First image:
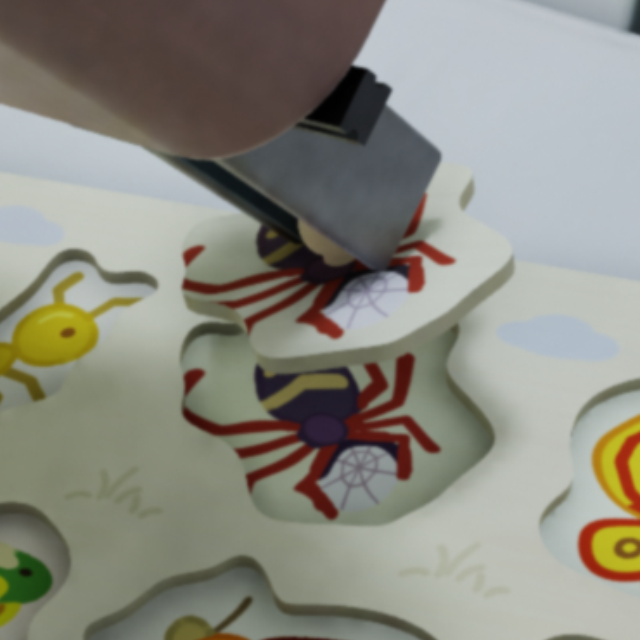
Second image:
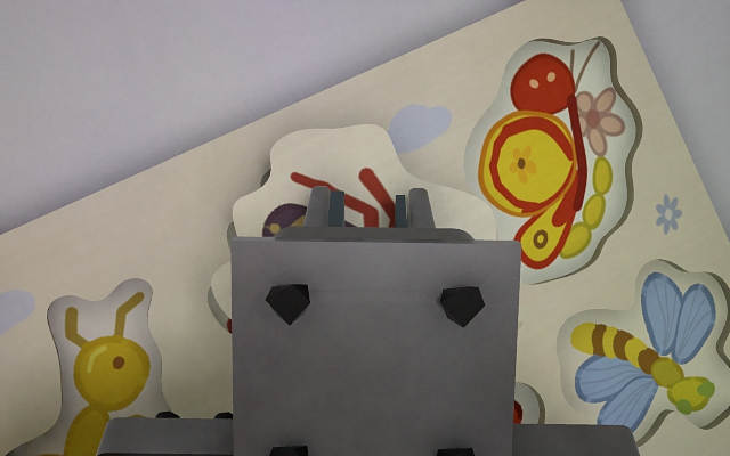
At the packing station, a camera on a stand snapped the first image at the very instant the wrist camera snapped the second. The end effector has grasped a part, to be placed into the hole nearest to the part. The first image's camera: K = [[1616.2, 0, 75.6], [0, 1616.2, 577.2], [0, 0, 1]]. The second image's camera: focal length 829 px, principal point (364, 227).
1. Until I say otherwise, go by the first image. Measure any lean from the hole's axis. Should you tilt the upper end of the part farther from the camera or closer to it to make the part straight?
closer

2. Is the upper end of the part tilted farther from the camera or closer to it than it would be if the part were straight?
farther

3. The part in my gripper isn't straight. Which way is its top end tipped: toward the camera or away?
Away from the camera.

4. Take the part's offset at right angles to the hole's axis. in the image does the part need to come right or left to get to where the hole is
left

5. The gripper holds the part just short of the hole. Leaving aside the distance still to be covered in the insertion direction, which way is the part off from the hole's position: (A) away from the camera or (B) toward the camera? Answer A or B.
A

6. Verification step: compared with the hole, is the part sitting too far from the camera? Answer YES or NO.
YES

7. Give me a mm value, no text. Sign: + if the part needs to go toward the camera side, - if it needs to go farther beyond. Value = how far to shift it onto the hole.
4.7

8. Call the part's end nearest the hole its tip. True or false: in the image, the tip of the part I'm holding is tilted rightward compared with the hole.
True

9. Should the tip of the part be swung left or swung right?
It should be swung left.
